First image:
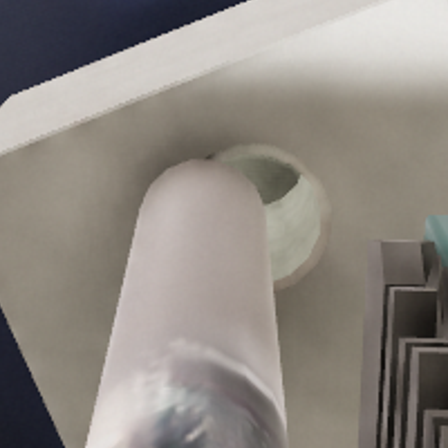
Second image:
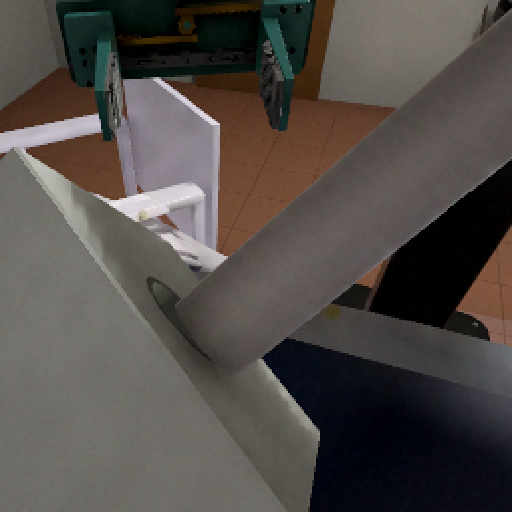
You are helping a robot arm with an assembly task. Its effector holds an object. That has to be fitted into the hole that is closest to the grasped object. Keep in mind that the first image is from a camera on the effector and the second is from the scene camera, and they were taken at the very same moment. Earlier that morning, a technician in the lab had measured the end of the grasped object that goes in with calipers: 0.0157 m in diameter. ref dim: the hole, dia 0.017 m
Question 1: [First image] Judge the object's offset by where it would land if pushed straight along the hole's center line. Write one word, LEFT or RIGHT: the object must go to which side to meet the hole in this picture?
RIGHT

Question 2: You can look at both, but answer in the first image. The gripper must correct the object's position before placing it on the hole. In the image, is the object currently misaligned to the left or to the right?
To the left
